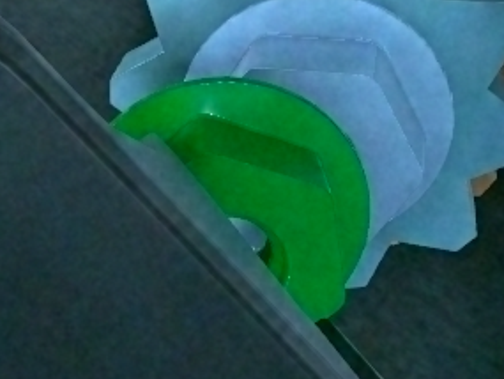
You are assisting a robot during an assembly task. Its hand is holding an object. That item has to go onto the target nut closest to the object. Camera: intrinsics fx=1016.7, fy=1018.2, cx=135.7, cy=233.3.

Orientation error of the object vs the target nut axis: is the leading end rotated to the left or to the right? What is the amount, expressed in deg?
Left, 12 degrees
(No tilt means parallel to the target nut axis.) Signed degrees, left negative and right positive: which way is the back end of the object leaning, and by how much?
+12°
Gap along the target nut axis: 0.61 cm
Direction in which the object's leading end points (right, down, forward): [0.01, -0.47, 0.88]
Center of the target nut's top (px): (302, 167)
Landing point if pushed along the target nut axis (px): (227, 189)
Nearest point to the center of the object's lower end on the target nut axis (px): (297, 194)
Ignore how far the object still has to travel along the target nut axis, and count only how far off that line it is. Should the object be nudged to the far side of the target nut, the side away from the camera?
No
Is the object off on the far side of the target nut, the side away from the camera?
Yes
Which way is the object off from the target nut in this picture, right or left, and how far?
Left, 7.9 mm
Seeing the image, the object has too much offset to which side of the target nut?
The left
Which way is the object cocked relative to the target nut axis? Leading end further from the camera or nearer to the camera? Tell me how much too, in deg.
Further, 7 degrees
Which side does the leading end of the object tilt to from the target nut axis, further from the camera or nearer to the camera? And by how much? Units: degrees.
Further, 7 degrees
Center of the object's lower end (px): (218, 216)
